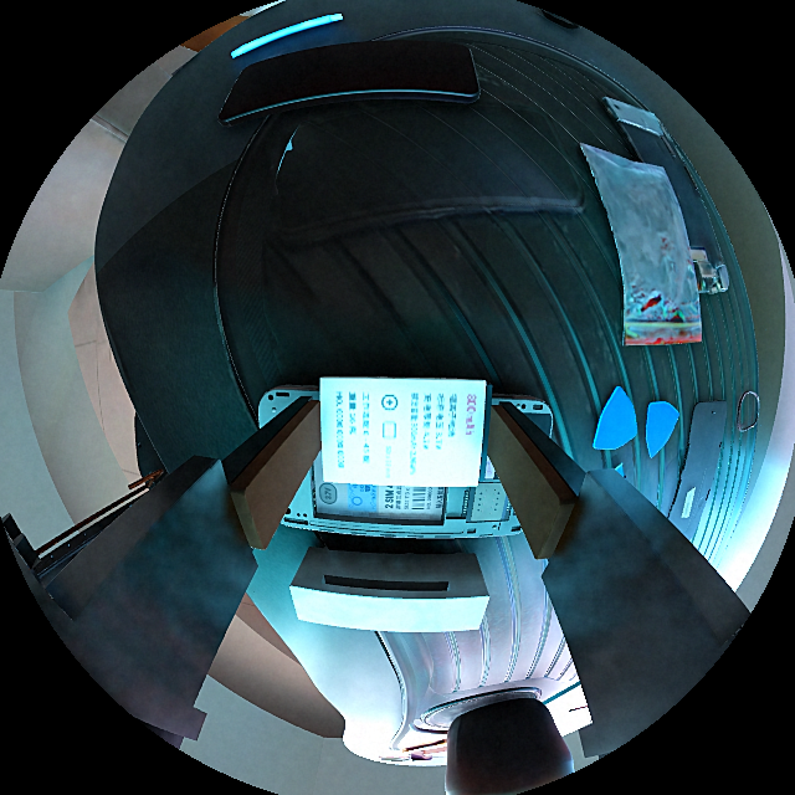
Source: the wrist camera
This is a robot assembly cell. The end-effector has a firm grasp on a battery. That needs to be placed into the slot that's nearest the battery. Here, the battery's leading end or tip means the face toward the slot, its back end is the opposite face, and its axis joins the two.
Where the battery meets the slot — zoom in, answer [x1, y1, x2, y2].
[180, 340, 550, 710]
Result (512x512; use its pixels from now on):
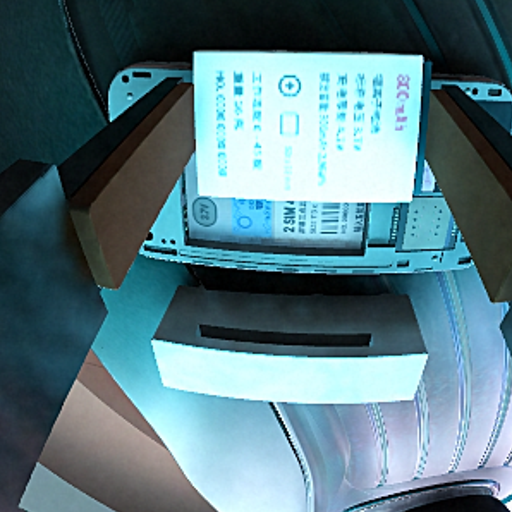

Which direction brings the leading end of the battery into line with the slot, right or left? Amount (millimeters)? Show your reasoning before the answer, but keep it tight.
Leading end at (308, 197), slot at (283, 338)
Gap along the axis ≈ 49.6 mm
Pushed straight in, it lands at (301, 346)
Its miss has a component of 17.8 px right
Scale that way ≈ 3.48 px/mm
Offset = 17.8 / 3.48 = 5.1 mm
=> left, 5.1 mm

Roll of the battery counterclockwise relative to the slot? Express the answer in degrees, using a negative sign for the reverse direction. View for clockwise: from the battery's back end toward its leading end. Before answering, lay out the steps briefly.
Across its leading end, its midline runs from (200, 191) to (417, 197)
Matched to the slot, that would run from (200, 192) to (417, 197)
So it's rolled about 1° clockwise
=> -1

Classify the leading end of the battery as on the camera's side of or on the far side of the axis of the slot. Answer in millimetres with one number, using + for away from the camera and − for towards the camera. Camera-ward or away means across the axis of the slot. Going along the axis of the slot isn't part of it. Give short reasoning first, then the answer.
Leading end at (308, 197), slot at (283, 338)
Gap along the axis ≈ 49.6 mm
Pushed straight in, it lands at (301, 346)
Its miss has a component of 7.3 px towards the camera
Scale that way ≈ 2.35 px/mm
Offset = 7.3 / 2.35 = 3.1 mm
=> -3.1

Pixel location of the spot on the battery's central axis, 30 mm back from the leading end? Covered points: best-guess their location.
(311, 66)

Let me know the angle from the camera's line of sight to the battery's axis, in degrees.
66 deg

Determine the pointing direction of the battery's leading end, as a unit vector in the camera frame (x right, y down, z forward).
[-0.02, 0.99, 0.13]

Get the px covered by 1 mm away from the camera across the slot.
2.3

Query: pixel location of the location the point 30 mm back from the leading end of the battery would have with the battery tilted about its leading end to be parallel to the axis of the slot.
(313, 66)

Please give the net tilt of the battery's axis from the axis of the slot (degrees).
2 deg
